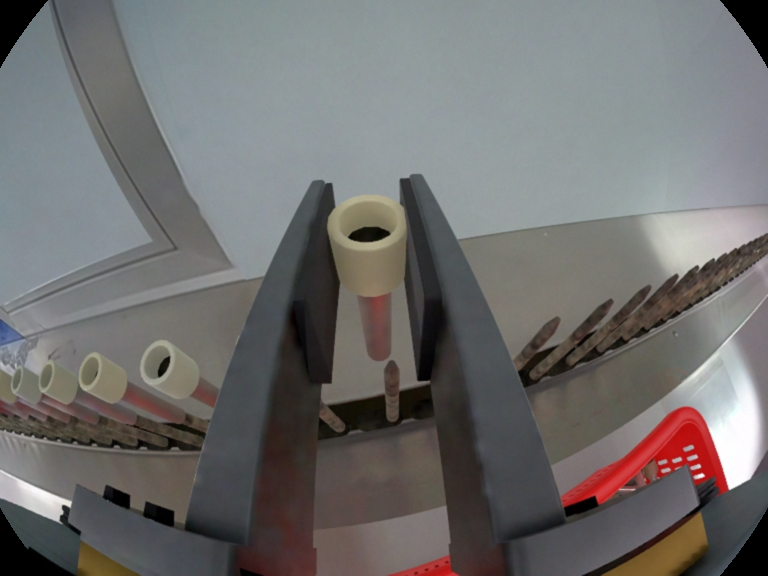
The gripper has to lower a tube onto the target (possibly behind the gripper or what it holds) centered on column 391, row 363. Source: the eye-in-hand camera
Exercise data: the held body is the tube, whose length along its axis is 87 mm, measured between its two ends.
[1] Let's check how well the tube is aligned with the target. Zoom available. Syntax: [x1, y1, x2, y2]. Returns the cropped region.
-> [330, 300, 430, 400]
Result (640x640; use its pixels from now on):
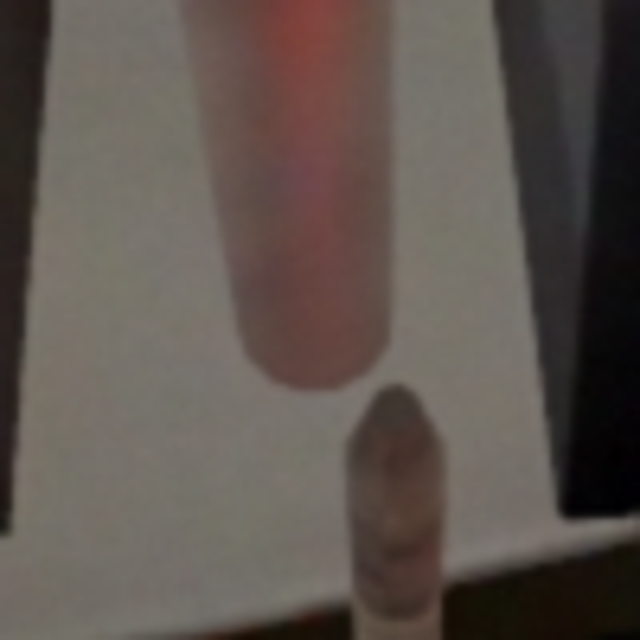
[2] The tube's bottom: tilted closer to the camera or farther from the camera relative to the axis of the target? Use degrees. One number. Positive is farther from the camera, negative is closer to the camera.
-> 1
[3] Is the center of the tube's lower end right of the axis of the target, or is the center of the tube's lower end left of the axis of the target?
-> left
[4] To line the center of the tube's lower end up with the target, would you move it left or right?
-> right
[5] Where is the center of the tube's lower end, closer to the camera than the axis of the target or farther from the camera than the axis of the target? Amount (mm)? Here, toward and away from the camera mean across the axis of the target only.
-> 5.5 mm farther
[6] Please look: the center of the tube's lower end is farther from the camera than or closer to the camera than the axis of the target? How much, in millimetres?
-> 5.5 mm farther
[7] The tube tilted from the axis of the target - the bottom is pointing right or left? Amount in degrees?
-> 0°
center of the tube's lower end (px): x=315, y=319
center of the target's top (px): x=395, y=407
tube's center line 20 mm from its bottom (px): x=305, y=208
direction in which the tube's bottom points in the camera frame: [0.02, 0.56, 0.83]
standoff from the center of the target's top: 6.1 mm
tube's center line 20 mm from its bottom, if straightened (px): x=303, y=205
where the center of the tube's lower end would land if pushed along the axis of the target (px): x=318, y=349
